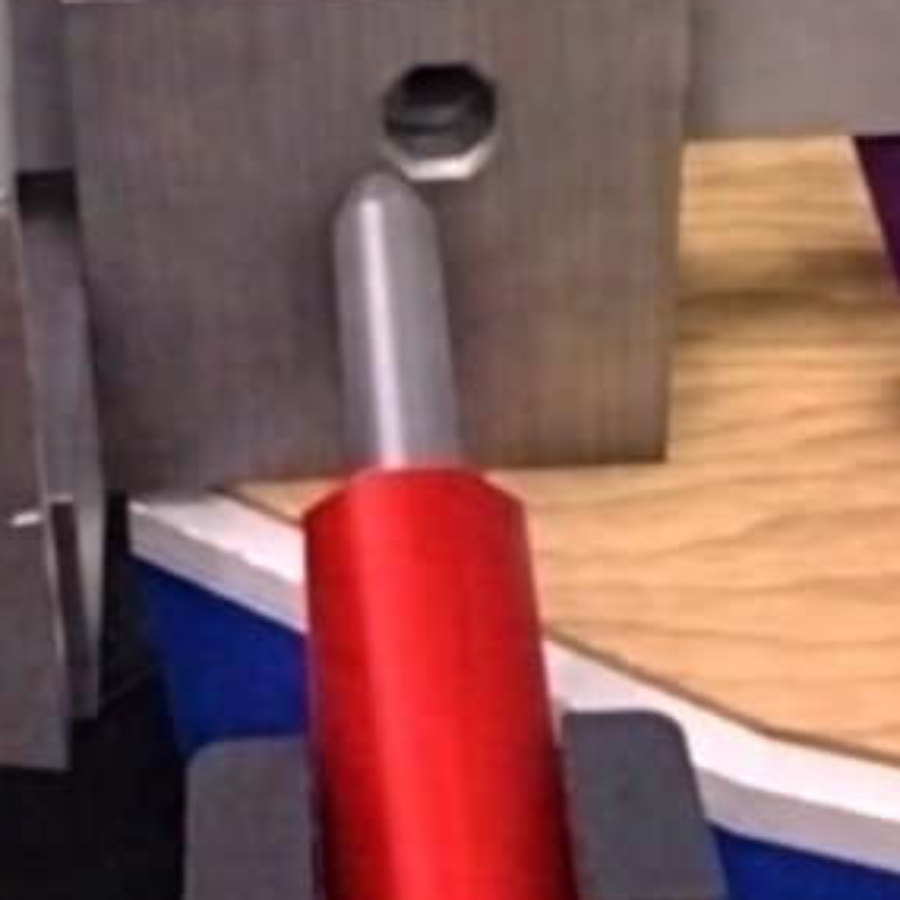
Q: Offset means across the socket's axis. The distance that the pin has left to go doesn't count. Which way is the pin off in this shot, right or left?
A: It's off to the left.

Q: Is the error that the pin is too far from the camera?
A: Yes

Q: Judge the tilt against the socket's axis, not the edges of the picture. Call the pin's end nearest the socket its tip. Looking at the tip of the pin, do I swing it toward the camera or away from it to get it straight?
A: Away
